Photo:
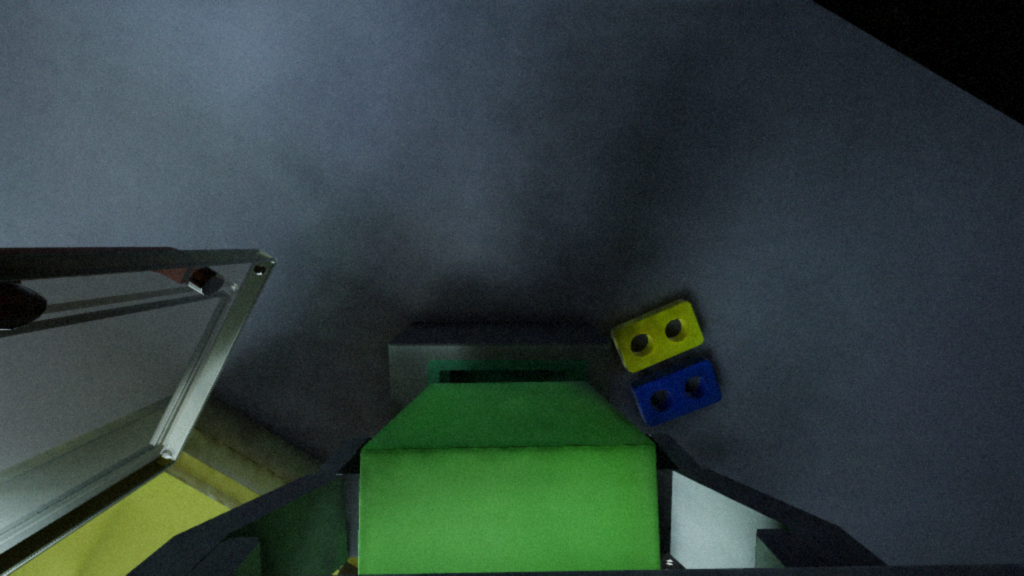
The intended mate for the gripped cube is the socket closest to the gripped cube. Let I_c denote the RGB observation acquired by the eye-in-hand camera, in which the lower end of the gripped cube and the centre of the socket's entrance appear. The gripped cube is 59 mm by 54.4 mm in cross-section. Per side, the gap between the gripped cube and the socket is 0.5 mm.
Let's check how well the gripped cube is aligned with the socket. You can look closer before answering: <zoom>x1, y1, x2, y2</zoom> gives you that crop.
<zoom>270, 216, 630, 576</zoom>
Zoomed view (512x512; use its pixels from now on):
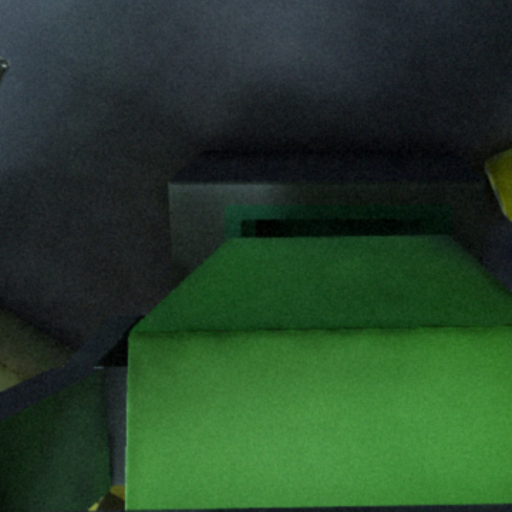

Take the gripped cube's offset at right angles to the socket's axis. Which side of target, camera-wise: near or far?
Near.

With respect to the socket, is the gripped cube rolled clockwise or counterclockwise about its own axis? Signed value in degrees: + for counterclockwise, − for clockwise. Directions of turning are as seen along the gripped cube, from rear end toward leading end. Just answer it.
+0.7

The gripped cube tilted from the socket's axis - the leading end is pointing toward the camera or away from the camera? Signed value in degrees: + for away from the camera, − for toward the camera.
+11.4

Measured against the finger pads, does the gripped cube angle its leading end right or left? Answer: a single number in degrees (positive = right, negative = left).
-0.2
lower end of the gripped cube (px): (339, 341)
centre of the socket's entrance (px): (338, 304)
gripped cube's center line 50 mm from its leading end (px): (341, 476)
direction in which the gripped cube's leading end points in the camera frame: [-0.01, 0.07, 1.00]
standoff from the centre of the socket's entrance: 24.4 mm
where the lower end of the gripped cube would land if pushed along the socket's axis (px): (338, 293)
